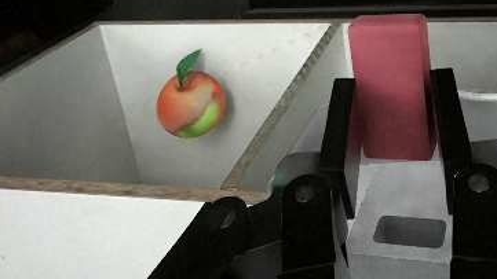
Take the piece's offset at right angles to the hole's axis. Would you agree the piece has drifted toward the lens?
Yes

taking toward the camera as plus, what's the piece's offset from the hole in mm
+6.6 mm

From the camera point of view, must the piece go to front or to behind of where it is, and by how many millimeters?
To behind, 6.6 mm

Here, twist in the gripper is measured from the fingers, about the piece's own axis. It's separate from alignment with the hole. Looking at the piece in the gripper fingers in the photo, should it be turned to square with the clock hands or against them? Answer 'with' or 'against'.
against

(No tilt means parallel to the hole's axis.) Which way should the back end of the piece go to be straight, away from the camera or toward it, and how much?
Toward the camera, 4 degrees.

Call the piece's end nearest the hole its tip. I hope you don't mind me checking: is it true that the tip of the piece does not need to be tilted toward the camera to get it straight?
Yes

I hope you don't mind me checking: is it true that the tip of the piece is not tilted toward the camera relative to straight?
No
